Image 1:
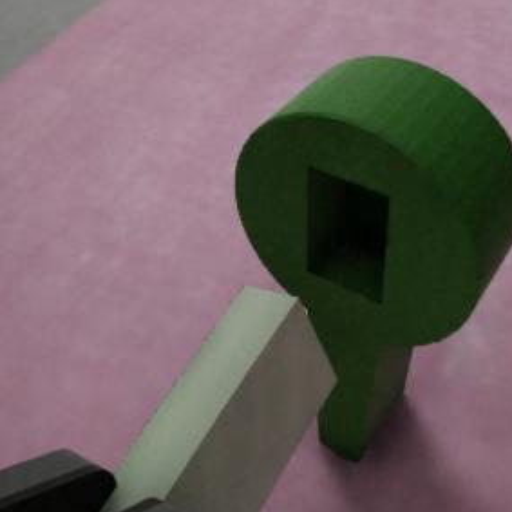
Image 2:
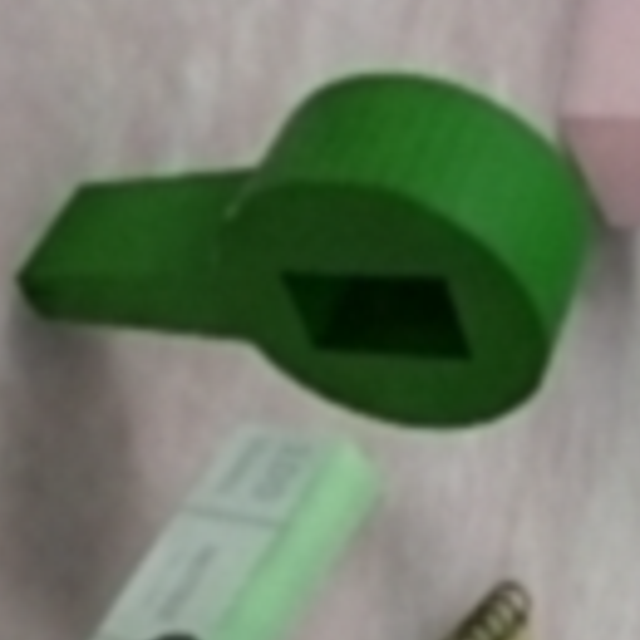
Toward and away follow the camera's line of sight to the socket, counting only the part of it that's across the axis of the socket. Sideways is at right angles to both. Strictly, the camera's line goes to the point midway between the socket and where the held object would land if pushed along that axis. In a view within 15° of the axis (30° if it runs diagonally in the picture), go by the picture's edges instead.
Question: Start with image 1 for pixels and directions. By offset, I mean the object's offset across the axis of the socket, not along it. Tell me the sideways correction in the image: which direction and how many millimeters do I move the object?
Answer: Left, 3.3 mm

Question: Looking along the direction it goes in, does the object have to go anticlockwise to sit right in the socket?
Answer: No

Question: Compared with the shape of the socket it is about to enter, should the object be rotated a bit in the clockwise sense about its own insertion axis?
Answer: Yes

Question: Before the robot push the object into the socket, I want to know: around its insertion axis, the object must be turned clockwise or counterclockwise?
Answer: Clockwise

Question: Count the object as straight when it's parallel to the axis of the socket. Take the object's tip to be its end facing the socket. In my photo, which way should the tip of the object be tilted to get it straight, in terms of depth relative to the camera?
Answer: Away from the camera

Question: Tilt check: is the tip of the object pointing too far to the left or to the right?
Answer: left

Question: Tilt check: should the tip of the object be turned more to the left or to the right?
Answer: right
